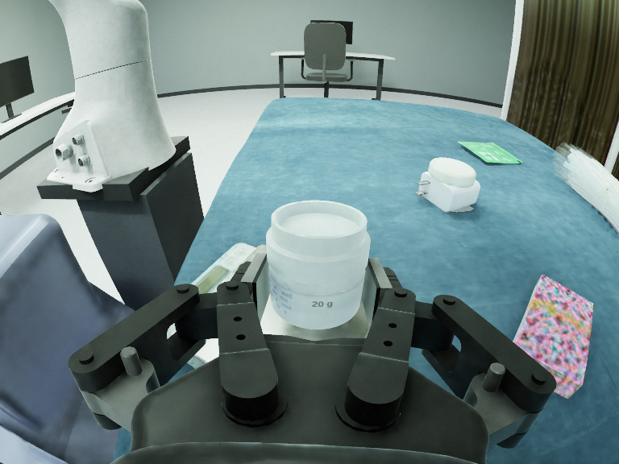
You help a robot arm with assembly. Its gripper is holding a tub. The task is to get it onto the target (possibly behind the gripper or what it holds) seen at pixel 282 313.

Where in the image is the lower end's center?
(315, 301)
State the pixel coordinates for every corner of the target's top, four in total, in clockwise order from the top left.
(166, 335), (261, 242), (389, 286), (321, 424)
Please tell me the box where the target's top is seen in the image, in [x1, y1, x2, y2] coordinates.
[166, 242, 389, 424]
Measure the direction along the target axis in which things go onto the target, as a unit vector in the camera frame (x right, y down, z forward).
[-0.01, 0.81, 0.59]
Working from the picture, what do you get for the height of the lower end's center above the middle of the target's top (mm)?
17
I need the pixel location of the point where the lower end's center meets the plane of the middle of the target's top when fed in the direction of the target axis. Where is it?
(314, 320)
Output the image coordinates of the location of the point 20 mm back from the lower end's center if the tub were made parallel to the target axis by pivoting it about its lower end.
(316, 274)
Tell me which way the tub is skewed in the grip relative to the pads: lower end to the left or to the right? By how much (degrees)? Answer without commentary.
0°
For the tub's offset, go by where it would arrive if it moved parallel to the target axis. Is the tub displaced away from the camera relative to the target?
No
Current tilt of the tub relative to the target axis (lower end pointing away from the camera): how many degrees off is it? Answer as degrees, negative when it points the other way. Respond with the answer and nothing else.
-10
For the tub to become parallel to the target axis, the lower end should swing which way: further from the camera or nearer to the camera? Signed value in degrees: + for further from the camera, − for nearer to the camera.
10
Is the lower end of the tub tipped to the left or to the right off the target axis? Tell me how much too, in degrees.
1° left
